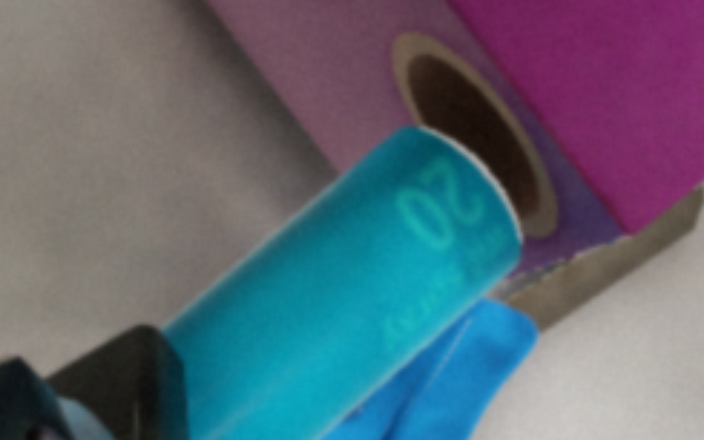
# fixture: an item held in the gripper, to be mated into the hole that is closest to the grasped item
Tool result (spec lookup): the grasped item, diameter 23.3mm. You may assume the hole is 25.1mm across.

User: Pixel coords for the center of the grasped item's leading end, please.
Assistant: [464, 191]
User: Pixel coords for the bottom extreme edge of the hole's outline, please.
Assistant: [532, 217]
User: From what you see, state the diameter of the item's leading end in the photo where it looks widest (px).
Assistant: 170 px
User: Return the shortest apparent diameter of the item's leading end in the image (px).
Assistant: 72 px
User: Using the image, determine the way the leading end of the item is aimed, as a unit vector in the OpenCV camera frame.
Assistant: [0.75, -0.64, 0.13]
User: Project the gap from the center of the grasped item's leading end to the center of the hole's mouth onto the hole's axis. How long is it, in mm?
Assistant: 3.8 mm
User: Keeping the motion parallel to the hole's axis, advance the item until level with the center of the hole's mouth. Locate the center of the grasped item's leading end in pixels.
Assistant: [487, 173]
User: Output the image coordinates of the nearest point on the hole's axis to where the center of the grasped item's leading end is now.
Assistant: [447, 156]
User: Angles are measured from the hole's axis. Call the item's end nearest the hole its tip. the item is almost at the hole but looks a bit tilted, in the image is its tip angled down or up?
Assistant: its tip is angled up.
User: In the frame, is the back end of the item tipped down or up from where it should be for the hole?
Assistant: down
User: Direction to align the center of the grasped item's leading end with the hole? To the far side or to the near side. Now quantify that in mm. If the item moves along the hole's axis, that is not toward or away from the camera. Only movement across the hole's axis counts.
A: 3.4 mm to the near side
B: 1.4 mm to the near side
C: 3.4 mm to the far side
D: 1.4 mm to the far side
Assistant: A
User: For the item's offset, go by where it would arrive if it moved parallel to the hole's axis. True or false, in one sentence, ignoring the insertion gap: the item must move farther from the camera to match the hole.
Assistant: False, it must not move farther from the camera.
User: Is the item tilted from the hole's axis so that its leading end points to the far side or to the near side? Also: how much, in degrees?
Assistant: Far side, 7 degrees
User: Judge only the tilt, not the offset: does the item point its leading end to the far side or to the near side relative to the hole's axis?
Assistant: Far side
